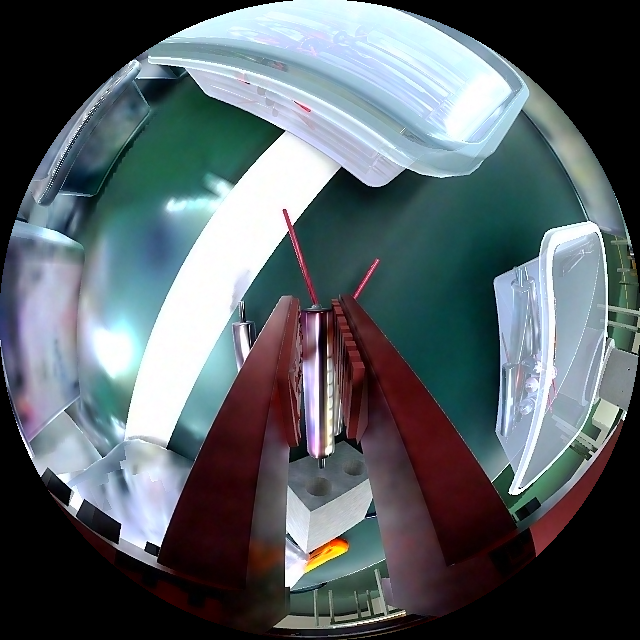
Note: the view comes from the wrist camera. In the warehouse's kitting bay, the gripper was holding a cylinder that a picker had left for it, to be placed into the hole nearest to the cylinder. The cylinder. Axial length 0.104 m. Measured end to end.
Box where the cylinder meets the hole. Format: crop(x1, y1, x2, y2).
crop(230, 400, 360, 530)
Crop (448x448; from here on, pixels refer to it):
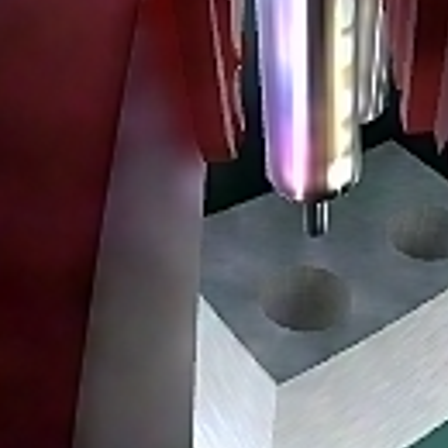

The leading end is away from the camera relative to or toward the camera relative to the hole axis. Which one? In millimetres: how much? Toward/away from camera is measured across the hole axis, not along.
away, 2.5 mm
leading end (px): (315, 230)
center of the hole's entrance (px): (305, 297)
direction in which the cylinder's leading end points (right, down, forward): [0.03, 0.99, 0.14]
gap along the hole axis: 12.1 mm
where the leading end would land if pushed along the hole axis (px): (308, 285)
